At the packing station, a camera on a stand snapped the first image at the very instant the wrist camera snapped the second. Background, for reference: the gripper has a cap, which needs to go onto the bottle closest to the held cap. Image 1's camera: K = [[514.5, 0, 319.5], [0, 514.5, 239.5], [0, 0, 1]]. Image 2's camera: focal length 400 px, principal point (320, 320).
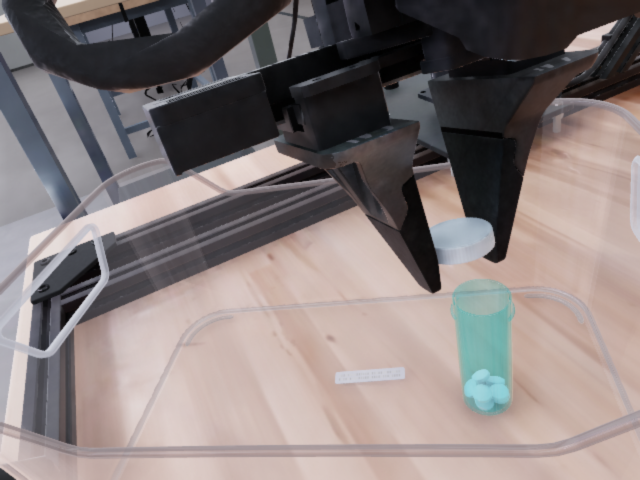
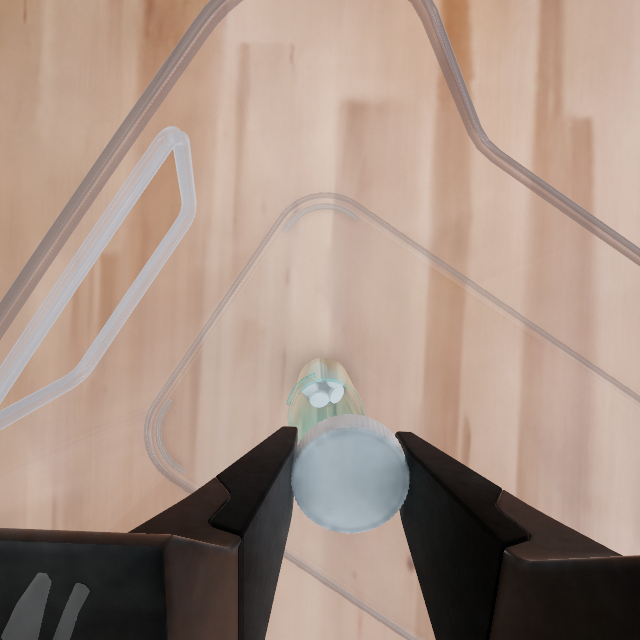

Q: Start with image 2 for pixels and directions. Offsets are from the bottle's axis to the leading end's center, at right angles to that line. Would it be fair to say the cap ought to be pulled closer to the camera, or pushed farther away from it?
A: pulled
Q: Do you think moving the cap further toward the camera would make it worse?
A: No
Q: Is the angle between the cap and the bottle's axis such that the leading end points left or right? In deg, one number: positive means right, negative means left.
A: 2
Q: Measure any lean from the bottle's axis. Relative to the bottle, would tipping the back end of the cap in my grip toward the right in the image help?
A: Yes
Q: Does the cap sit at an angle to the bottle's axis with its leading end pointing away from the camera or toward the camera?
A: toward
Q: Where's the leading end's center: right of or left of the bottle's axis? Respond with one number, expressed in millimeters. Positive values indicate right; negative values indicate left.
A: 3.9
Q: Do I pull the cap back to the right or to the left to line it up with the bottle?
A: left
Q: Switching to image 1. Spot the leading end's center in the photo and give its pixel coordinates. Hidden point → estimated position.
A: (458, 247)
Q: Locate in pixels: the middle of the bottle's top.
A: (481, 296)
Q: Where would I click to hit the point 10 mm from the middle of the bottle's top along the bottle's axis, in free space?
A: (480, 276)
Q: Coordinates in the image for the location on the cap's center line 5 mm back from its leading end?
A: (456, 236)
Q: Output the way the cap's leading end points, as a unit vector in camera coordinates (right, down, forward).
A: [0.28, 0.88, 0.38]
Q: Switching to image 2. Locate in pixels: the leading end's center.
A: (348, 465)
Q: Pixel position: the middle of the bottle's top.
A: (326, 417)
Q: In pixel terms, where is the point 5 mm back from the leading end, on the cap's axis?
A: (350, 478)
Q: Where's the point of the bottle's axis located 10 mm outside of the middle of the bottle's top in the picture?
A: (327, 426)
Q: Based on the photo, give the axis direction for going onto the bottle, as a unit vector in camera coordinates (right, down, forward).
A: [0.00, -0.01, 1.00]
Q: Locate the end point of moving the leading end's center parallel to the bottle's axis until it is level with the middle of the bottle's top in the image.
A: (342, 435)
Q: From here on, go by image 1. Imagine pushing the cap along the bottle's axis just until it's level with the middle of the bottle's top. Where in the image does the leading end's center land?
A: (462, 294)
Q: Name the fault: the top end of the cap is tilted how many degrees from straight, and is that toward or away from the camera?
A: 9 degrees away from the camera
